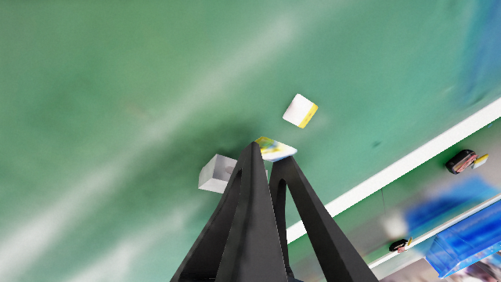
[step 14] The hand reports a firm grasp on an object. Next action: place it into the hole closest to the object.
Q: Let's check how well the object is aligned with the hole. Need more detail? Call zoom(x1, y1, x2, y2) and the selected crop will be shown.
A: zoom(210, 120, 310, 220)
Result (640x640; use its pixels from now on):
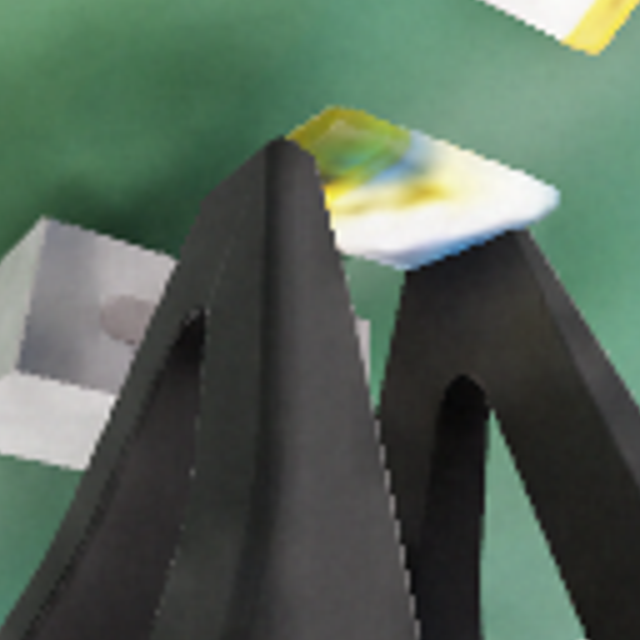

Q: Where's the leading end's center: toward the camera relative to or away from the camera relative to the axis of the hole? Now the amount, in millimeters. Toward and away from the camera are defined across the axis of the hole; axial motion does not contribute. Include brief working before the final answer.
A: Leading end at (315, 231), hole at (204, 340)
Gap along the axis ≈ 20.5 mm
Pushed straight in, it lands at (216, 294)
Its miss has a component of 33.3 px away from the camera
Scale that way ≈ 7.22 px/mm
Offset = 33.3 / 7.22 = 4.6 mm
Answer: away, 4.6 mm

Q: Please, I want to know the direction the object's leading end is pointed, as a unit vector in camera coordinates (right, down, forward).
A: [-0.49, 0.37, 0.79]
